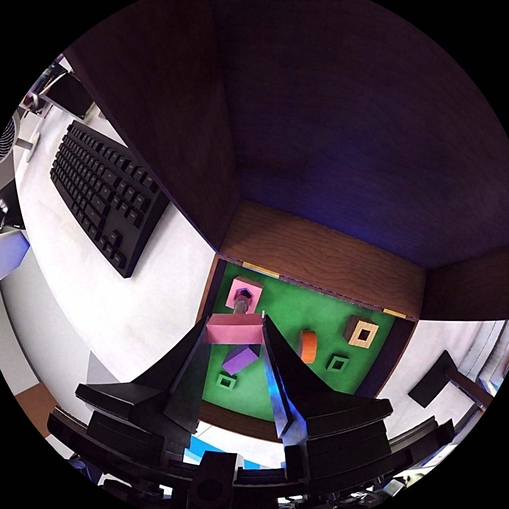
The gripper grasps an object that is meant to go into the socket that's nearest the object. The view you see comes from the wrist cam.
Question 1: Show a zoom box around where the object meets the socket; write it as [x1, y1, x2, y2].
[200, 260, 300, 360]
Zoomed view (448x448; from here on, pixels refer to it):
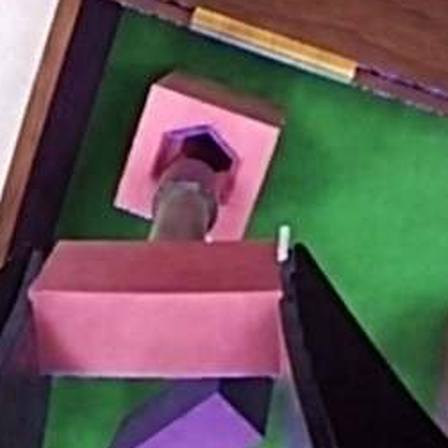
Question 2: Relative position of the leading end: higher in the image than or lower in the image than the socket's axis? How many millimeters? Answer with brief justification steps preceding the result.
Leading end at (189, 187), socket at (195, 168)
Gap along the axis ≈ 7.4 mm
Pushed straight in, it lands at (196, 178)
Its miss has a component of 9.3 px toward the bottom of the picture
Scale that way ≈ 4.97 px/mm
Offset = 9.3 / 4.97 = 1.9 mm
Answer: lower, 1.9 mm
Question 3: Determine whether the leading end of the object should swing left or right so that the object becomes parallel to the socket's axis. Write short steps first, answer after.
Leading end at (189, 187)
50 mm back along its center line: (165, 296)
If it were straight, that would be at (125, 283)
The difference has a component of 39.3 px right
At about 7.51 px/mm, that's 39.3 / 7.51 = 5.2 mm
Its back end leans asin(5.2 / 50) = 6° that way, so its leading end points left
Answer: right
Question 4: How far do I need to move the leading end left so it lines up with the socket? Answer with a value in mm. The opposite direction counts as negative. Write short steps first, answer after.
Leading end at (189, 187), socket at (195, 168)
Gap along the axis ≈ 7.4 mm
Pushed straight in, it lands at (196, 178)
Its miss has a component of 0.9 px right
Scale that way ≈ 5.1 px/mm
Offset = 0.9 / 5.1 = 0.2 mm
Answer: +0.2
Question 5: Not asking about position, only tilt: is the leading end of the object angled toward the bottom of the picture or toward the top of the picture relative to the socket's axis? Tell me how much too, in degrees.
up, 2°
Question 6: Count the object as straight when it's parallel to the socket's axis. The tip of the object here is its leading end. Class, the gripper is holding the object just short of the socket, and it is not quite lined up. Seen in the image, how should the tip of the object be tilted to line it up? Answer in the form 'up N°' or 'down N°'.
down 2°
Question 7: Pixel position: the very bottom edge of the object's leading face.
(190, 216)
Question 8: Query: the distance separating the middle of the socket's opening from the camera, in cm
16.8 cm
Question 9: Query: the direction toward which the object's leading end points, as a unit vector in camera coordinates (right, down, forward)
[0.00, -0.05, 1.00]
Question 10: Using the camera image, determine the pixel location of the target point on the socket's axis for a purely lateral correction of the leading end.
(188, 178)
